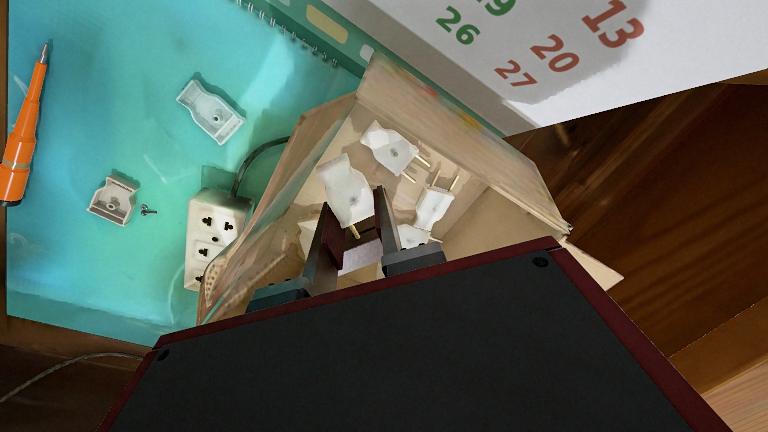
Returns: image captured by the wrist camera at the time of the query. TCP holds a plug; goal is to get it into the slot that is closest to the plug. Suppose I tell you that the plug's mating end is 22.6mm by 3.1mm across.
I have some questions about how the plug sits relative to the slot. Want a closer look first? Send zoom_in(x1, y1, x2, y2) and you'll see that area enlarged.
zoom_in(280, 120, 410, 250)
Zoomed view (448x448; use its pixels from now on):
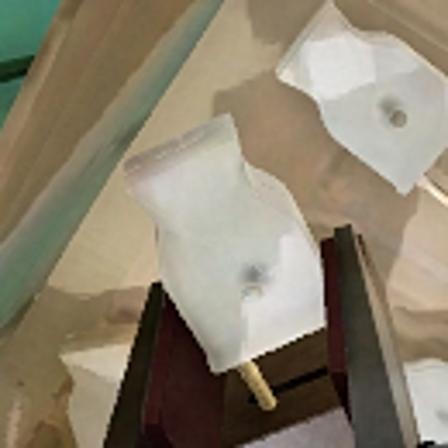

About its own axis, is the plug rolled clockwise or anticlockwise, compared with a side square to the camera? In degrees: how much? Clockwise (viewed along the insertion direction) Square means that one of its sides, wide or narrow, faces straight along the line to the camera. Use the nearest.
Clockwise, 9 degrees

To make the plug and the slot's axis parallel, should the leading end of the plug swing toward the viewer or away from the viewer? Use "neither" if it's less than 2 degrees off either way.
Toward

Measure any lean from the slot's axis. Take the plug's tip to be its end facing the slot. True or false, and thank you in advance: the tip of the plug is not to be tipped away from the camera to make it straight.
True

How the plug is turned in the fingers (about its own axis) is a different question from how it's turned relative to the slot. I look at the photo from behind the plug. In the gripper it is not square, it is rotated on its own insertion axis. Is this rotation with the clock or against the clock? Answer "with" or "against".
against

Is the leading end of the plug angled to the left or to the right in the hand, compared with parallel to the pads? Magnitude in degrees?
Right, 4 degrees

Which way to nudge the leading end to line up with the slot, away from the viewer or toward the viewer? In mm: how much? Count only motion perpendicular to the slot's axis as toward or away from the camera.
Away, 6.9 mm

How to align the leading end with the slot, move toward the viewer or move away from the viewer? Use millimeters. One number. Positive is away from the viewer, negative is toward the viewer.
6.9

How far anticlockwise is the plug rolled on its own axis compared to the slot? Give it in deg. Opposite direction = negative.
5

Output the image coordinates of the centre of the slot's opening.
[297, 381]

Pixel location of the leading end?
[312, 386]

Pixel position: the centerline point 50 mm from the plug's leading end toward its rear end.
[202, 197]

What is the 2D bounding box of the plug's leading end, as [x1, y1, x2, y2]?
[262, 360, 362, 413]

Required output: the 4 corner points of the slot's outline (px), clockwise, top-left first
[248, 396], [346, 358], [347, 367], [247, 405]

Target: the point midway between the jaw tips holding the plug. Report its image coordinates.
[271, 306]

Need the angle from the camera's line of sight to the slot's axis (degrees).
60 degrees

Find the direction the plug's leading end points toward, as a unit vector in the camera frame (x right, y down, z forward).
[0.35, 0.70, 0.62]

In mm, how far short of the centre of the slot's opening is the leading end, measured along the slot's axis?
1.3 mm

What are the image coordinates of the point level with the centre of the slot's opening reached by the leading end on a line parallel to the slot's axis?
[314, 391]
